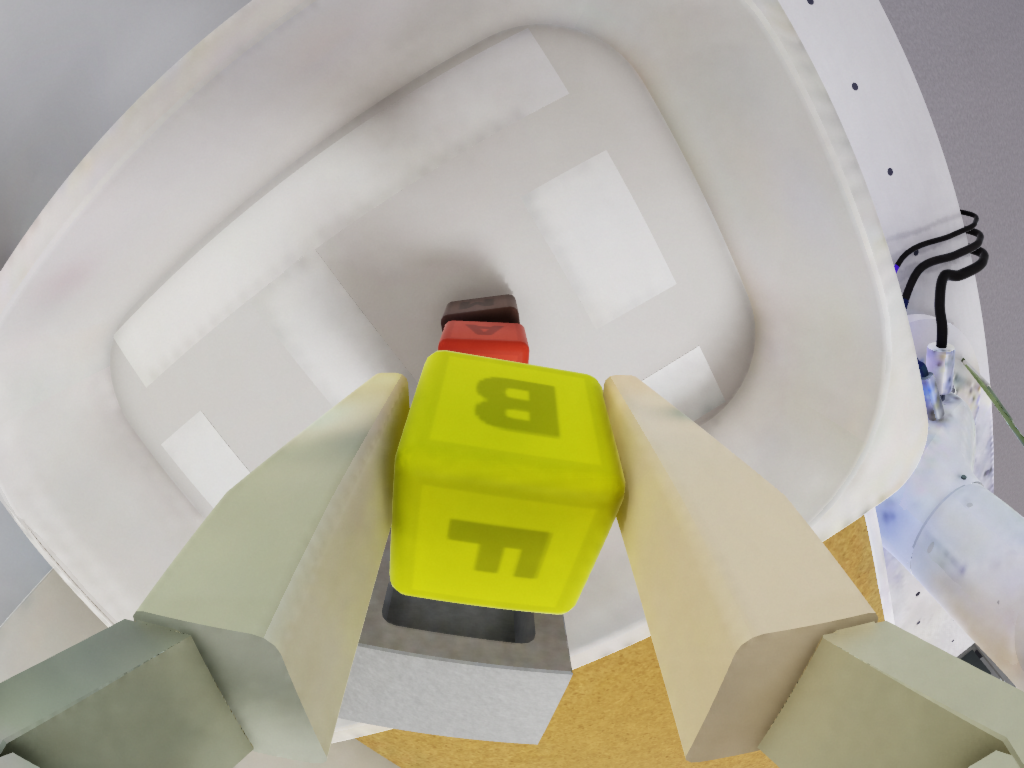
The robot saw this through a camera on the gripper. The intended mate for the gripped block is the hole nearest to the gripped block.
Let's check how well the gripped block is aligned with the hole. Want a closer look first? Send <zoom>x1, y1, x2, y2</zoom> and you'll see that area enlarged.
<zoom>270, 218, 820, 768</zoom>
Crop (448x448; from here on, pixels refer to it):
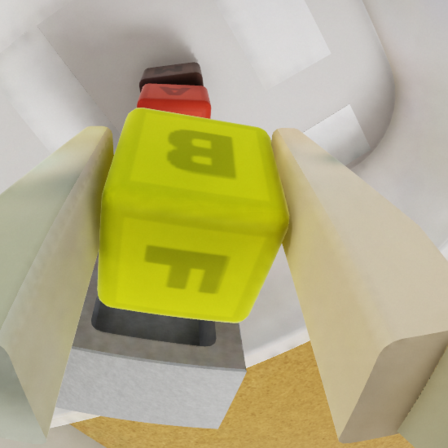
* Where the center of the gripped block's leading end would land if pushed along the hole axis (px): [157, 338]

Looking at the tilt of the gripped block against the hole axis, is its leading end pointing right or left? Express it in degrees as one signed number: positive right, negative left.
1

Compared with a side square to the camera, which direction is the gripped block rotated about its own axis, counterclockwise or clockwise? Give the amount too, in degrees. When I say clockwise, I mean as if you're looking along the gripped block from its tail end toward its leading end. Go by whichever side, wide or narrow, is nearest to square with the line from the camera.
Counterclockwise, 7 degrees
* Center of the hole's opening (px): [156, 297]
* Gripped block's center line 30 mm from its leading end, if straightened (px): [201, 157]
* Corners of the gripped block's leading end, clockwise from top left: [119, 212], [236, 229], [243, 327], [98, 308]

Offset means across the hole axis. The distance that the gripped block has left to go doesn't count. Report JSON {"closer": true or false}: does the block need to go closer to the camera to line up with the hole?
{"closer": false}
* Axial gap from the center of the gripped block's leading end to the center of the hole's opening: 27.7 mm

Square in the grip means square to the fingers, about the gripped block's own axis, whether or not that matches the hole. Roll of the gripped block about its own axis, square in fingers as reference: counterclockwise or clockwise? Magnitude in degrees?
Clockwise, 1 degree
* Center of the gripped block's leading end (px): [175, 265]
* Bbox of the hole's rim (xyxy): [88, 253, 217, 347]
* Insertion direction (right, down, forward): [-0.21, 0.92, 0.34]
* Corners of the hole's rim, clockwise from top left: [107, 253], [209, 270], [217, 347], [88, 329]

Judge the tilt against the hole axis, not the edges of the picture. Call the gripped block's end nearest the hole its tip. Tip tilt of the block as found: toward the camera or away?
As found, the tip is tilted 11° away from the camera.

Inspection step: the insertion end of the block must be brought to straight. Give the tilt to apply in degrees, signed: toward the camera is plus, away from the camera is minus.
11°
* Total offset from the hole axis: 17.5 mm
